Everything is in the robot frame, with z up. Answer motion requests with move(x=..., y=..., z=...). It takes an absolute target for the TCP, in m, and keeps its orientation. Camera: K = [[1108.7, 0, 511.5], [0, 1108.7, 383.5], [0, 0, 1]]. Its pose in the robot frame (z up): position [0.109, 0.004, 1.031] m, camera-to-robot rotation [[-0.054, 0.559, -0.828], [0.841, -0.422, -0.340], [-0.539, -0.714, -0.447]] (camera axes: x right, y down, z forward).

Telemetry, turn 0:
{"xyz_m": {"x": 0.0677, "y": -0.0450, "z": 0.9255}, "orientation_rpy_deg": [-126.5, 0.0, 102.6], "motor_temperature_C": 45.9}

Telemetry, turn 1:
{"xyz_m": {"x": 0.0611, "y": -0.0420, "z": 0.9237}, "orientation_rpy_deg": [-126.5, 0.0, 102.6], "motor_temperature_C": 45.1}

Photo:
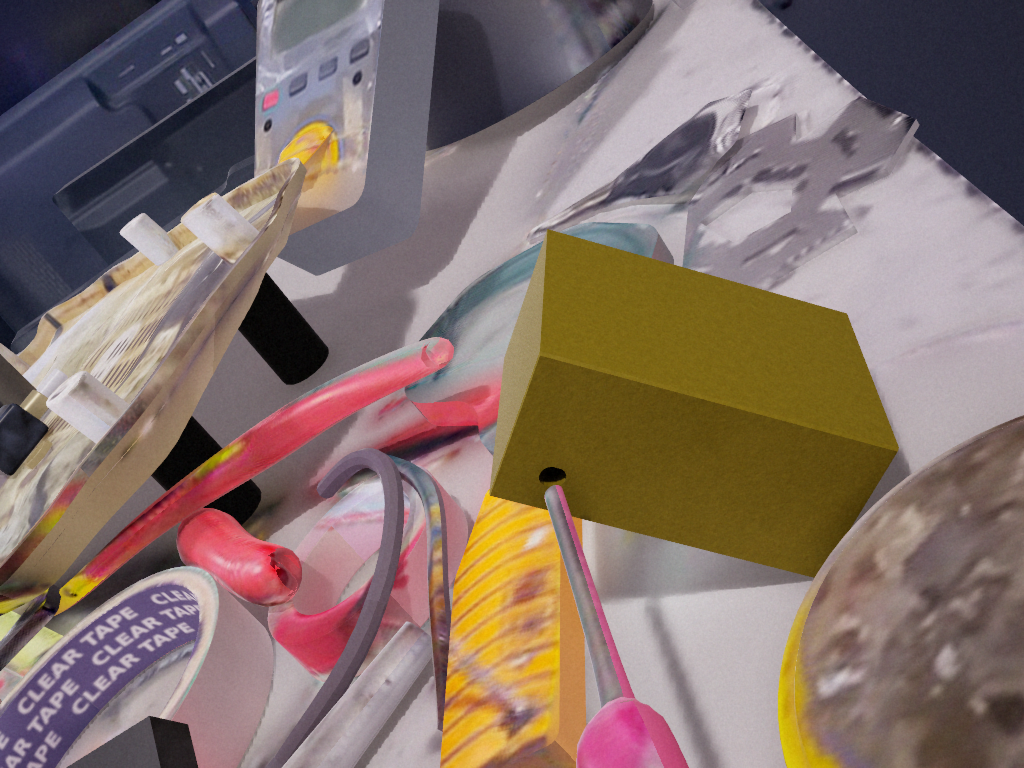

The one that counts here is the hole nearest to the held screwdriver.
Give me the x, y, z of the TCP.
{"x": 0.0611, "y": -0.0420, "z": 0.9237}
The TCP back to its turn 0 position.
move(x=0.0677, y=-0.0450, z=0.9255)
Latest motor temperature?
45.1 C
